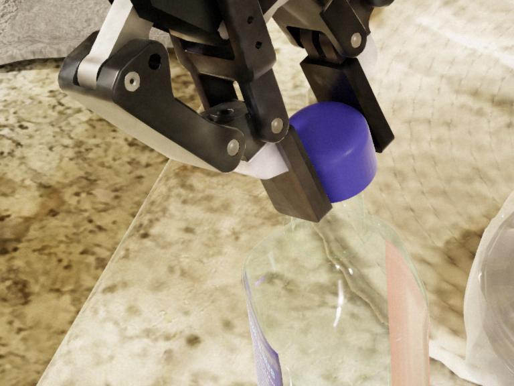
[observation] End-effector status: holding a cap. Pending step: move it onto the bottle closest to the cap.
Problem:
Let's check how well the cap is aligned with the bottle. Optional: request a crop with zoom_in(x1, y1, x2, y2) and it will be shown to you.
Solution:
zoom_in(270, 110, 410, 250)
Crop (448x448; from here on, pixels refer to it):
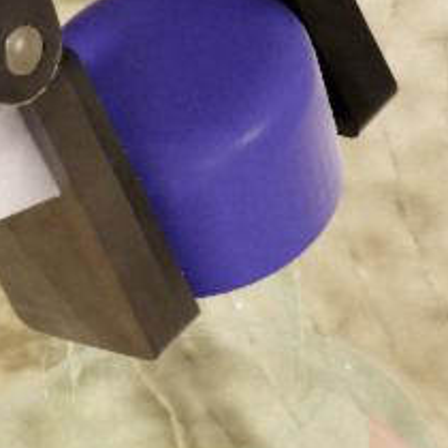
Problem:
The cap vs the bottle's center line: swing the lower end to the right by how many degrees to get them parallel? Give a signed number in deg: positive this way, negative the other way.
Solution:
-7
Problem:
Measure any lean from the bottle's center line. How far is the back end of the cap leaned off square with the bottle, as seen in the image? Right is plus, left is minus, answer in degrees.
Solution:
-7°
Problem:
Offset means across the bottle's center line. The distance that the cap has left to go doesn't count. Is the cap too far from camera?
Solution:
Yes
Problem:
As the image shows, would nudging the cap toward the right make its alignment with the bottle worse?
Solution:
Yes
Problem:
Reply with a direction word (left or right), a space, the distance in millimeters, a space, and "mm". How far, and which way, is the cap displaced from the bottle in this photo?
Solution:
right 3 mm
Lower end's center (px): (199,191)
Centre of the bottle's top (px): (179,273)
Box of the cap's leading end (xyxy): [55, 85, 344, 301]
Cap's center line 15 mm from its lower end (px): (173,94)
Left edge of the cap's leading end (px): (55,216)
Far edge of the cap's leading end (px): (190,87)
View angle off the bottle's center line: 45°
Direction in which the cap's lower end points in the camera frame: [0.21, 0.67, 0.71]
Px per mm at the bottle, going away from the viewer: 6.6
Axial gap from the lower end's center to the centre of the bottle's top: 9 mm
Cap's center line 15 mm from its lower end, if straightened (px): (191,88)
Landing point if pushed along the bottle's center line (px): (204,254)
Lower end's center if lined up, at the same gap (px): (174,210)
